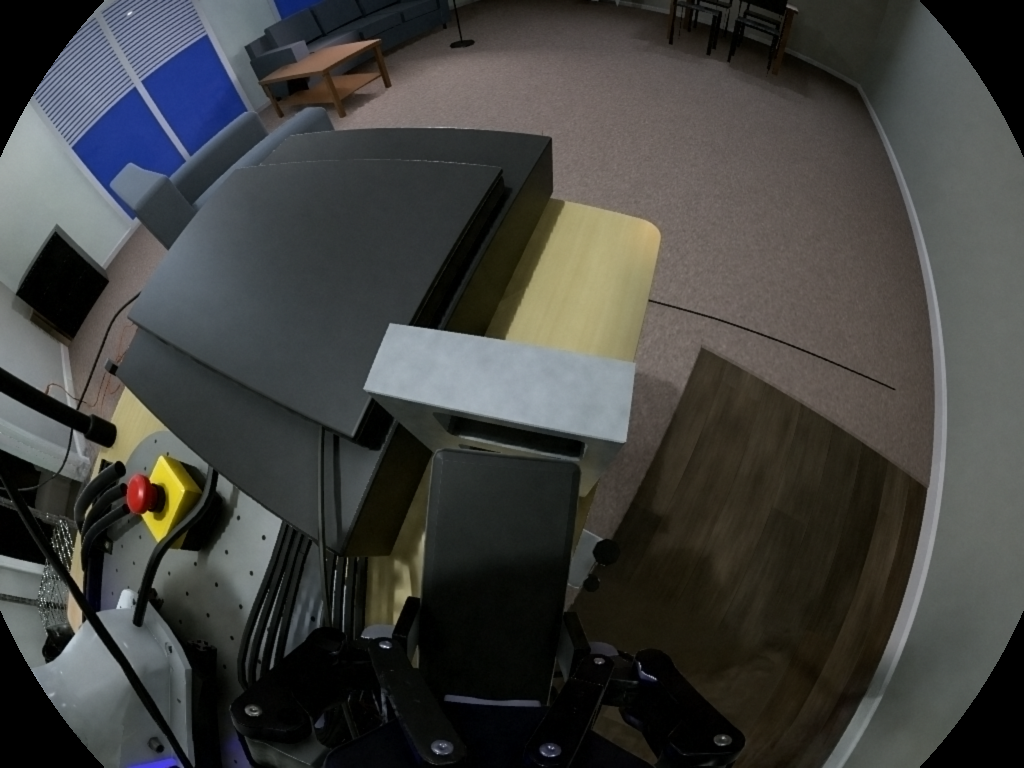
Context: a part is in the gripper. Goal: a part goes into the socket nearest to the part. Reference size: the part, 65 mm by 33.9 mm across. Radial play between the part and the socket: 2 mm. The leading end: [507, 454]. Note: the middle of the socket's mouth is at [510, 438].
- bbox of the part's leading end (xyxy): [435, 446, 581, 461]
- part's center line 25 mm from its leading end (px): [501, 507]
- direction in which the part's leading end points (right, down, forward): [0.10, -0.98, 0.16]
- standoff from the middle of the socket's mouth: 7 mm
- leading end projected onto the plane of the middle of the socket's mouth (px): [510, 440]
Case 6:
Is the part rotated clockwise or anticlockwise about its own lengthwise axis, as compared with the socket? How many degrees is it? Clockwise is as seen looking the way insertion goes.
clockwise, 11 deg
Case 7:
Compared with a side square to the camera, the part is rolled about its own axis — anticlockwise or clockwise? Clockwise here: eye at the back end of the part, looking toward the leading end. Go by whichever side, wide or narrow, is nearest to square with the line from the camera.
clockwise
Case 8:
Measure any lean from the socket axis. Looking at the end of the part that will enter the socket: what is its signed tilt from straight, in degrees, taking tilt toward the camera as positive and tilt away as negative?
13°
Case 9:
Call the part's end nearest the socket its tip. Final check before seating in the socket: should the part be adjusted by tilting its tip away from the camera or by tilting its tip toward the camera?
It should be adjusted by tilting its tip 13° away from the camera.
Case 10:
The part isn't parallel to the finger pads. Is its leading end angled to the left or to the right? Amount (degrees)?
0 deg
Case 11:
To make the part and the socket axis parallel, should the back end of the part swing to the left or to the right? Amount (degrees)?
left, 8 deg
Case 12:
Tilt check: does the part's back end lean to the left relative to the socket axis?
no
